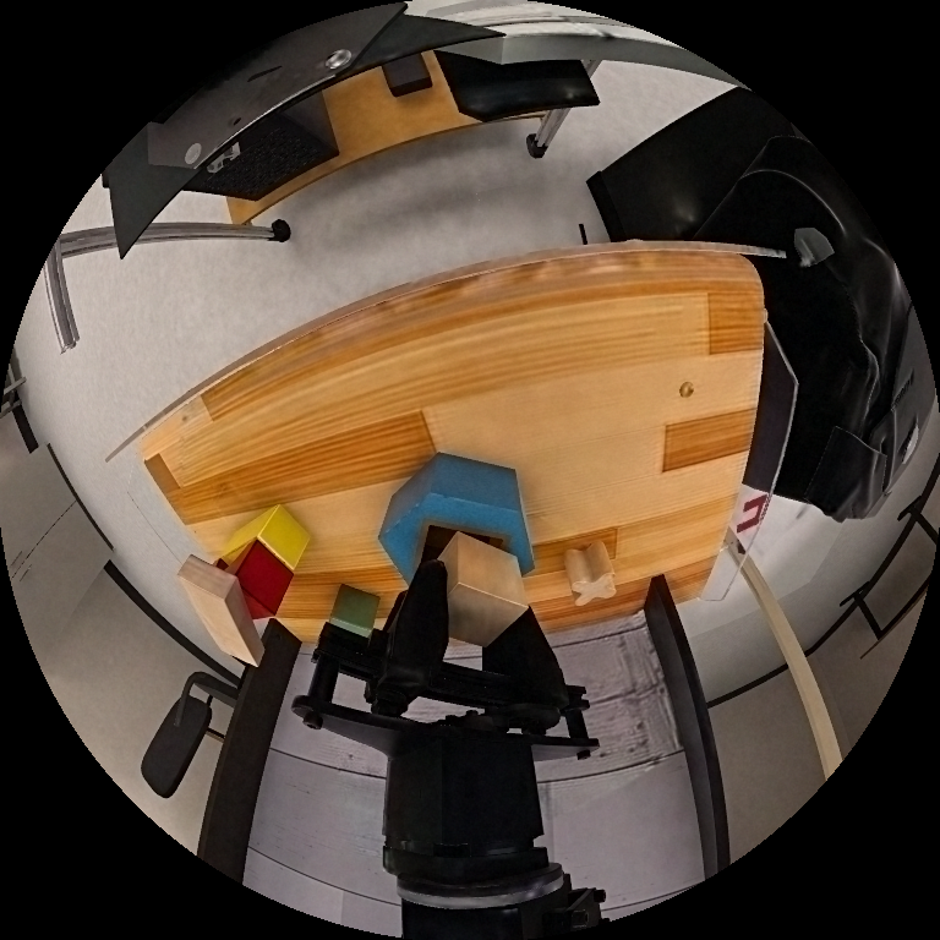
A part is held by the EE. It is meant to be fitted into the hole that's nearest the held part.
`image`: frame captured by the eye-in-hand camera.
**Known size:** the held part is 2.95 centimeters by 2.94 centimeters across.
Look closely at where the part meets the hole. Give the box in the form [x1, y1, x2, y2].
[380, 460, 570, 650]
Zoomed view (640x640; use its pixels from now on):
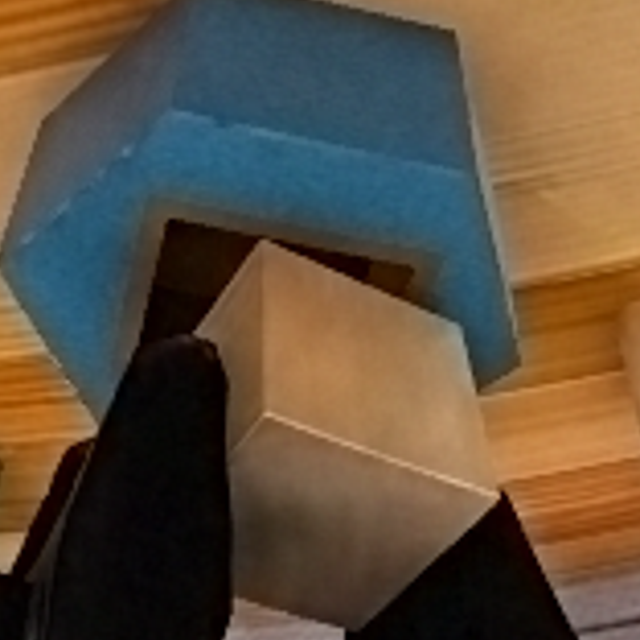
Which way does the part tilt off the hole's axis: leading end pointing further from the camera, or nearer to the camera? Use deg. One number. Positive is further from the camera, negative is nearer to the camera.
8
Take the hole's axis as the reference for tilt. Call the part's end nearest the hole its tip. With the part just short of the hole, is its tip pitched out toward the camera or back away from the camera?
Back away from the camera
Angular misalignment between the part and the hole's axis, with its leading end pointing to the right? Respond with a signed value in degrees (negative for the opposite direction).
-3
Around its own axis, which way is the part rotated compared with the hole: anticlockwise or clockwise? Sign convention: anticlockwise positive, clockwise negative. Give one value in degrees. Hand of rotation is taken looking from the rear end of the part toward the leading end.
-17
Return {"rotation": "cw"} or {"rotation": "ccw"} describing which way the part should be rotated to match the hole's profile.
{"rotation": "ccw"}
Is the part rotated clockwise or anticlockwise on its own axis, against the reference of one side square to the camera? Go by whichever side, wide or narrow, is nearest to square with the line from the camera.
clockwise
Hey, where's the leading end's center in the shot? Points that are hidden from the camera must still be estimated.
[304, 359]
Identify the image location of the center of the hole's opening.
[265, 325]
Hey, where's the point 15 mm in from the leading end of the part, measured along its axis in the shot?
[309, 443]
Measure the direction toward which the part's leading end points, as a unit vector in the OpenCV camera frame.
[-0.04, -0.43, 0.90]
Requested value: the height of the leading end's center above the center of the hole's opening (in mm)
4.6 mm
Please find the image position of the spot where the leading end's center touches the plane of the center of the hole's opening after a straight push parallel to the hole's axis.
[305, 332]
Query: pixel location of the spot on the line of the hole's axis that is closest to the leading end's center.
[263, 352]
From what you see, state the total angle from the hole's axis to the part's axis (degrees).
8 deg
